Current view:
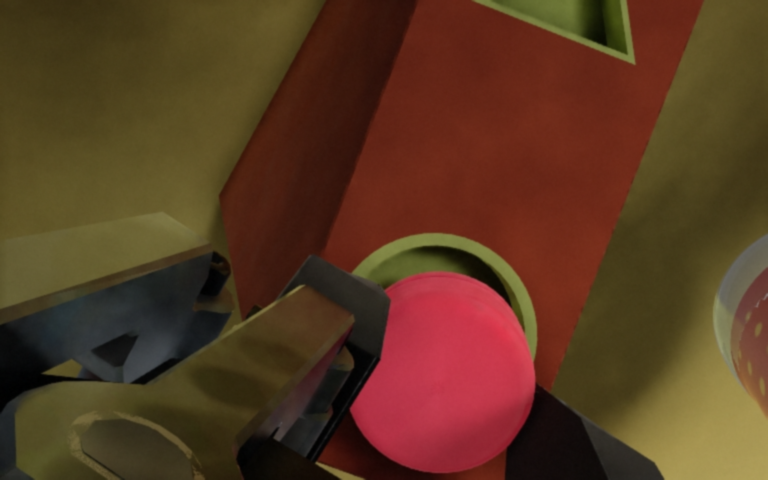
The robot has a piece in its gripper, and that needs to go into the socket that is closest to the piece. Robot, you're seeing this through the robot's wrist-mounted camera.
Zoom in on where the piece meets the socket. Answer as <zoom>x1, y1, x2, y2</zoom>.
<zoom>220, 80, 620, 480</zoom>
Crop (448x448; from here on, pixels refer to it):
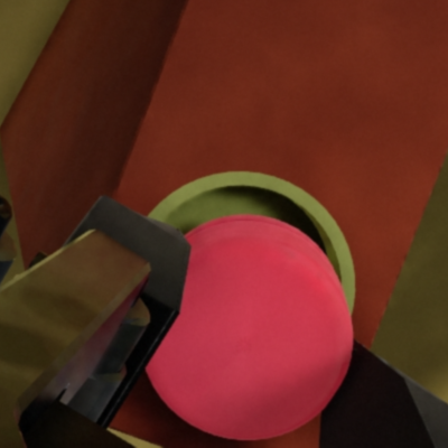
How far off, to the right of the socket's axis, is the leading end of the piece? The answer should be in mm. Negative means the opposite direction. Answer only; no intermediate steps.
+0.7
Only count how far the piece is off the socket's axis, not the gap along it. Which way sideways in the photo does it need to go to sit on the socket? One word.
left
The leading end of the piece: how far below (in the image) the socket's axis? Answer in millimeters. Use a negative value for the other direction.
+2.3
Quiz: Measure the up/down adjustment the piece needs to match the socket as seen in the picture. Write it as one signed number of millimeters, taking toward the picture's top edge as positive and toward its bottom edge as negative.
+2.3 mm
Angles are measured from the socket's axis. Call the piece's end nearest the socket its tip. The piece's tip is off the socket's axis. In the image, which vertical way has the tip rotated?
Up
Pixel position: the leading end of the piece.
[245, 306]
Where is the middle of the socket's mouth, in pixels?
[239, 287]
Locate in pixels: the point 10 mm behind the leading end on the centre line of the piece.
[245, 327]
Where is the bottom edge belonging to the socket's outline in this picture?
[238, 389]
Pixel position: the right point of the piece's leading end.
[342, 309]
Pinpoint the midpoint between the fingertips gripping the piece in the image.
[251, 301]
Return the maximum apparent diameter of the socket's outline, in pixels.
206 px
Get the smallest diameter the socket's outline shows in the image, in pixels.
202 px
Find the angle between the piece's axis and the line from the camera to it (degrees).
18.6 degrees
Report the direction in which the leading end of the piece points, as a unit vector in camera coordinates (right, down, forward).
[0.07, -0.18, 0.98]
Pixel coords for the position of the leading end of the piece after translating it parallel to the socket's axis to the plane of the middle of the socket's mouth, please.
[243, 301]
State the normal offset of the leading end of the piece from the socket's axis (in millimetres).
2.4 mm
